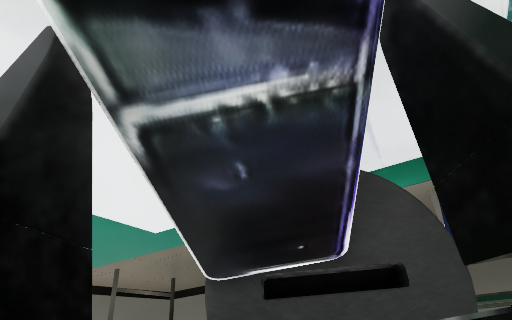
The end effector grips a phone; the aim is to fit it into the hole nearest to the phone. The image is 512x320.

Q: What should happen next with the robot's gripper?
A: Tilt the phone's tail end 14 deg toward the bottom of the picture, pivoting on its leading end. Turn it 5 deg clockwise, as seen from its tail end. Shift the phone 31 mm to the right and 10 mm toward the bottom of the picture. Then guide it straight in.
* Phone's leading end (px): (275, 260)
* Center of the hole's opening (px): (332, 280)
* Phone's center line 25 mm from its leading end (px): (271, 238)
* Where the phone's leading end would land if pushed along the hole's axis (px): (276, 262)
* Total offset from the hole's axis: 32 mm
